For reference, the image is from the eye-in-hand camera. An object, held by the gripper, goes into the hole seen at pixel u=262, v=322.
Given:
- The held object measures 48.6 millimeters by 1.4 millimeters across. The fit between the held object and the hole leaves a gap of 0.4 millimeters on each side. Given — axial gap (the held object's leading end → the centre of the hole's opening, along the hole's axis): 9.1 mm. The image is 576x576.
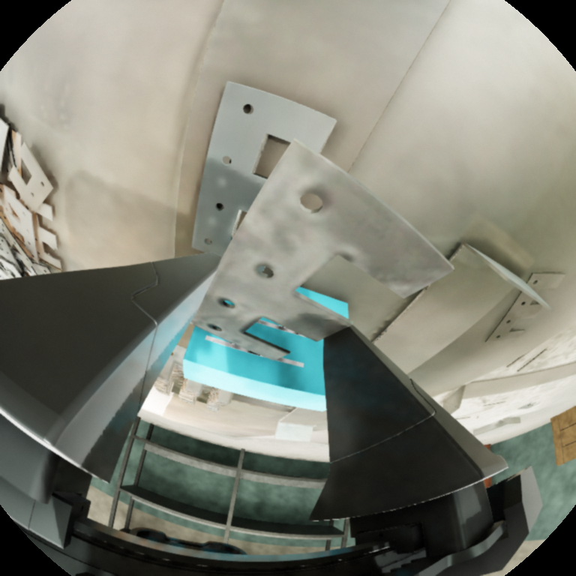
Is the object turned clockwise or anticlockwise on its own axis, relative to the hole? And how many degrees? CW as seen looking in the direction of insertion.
3° clockwise

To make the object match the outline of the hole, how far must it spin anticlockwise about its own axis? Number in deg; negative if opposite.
3

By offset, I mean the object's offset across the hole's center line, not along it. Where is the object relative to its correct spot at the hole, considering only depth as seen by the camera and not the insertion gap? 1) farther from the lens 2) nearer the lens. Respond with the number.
2

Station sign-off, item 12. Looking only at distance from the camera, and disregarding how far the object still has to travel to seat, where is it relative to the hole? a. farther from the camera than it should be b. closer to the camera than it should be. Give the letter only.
b

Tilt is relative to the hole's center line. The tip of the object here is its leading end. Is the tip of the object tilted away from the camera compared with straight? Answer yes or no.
yes

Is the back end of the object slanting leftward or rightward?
It slants rightward.

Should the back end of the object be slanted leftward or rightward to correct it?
It should be slanted leftward.

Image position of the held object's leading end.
(233, 342)

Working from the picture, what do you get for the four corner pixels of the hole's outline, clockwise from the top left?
(223, 308), (300, 332), (299, 335), (222, 311)

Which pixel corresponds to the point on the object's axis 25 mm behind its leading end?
(250, 328)

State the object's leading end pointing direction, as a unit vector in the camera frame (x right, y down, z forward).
[-0.49, 0.43, 0.76]

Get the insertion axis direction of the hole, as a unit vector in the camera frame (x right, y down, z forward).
[-0.35, 0.59, 0.73]

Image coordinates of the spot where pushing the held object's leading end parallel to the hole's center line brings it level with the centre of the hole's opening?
(230, 348)

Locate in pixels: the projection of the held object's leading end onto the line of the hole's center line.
(266, 314)
